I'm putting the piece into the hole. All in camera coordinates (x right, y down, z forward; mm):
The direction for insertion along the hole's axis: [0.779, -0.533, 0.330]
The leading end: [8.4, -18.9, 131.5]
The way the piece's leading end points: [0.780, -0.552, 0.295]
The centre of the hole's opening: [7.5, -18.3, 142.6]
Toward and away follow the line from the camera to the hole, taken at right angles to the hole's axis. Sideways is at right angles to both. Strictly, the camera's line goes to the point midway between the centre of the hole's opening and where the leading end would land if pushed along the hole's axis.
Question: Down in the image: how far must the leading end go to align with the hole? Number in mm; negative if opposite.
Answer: +1.0
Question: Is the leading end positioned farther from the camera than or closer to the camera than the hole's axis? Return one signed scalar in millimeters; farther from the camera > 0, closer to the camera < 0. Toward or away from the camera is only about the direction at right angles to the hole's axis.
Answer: -10.8
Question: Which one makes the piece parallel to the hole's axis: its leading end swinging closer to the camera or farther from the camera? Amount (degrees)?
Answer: Farther, 2°
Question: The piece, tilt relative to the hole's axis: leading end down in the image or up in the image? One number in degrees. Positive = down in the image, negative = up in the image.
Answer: -1
